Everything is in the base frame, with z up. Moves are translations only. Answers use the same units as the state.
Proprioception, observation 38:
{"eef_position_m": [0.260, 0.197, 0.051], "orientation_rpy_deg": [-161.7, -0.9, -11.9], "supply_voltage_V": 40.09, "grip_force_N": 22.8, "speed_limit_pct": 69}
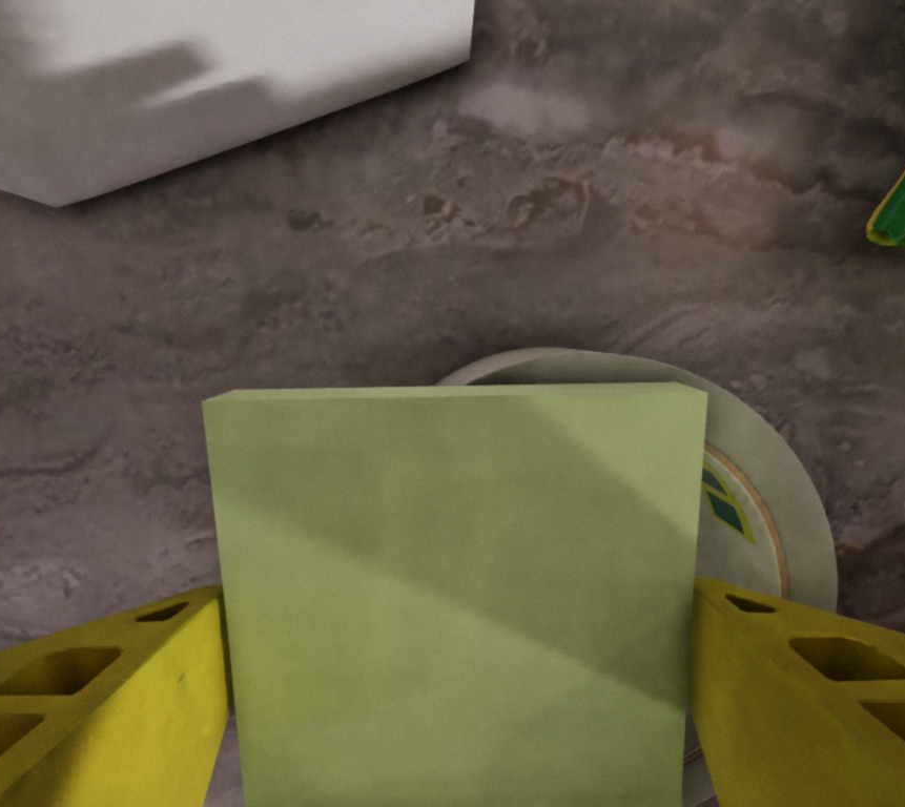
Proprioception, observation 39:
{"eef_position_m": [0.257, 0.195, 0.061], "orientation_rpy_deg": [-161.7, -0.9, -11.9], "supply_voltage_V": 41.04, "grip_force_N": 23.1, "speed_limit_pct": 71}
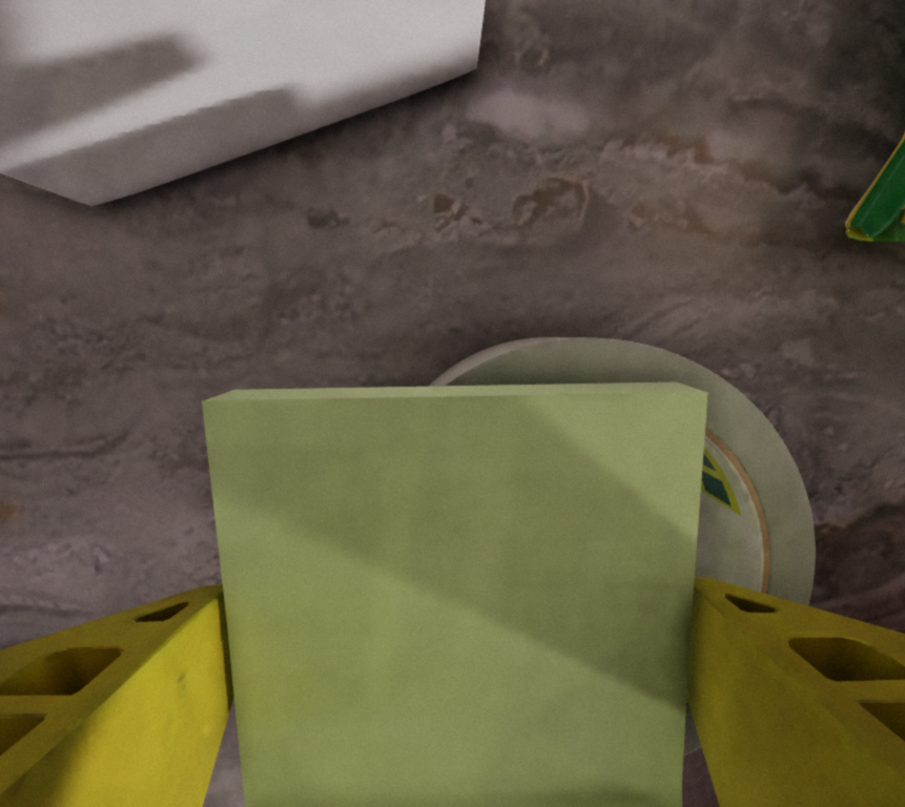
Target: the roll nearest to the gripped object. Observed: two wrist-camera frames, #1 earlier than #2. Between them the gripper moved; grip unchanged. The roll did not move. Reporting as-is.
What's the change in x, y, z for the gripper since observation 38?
[-0.003, -0.002, 0.010]
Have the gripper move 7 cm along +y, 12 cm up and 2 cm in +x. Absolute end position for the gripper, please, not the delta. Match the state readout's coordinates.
[0.277, 0.265, 0.181]
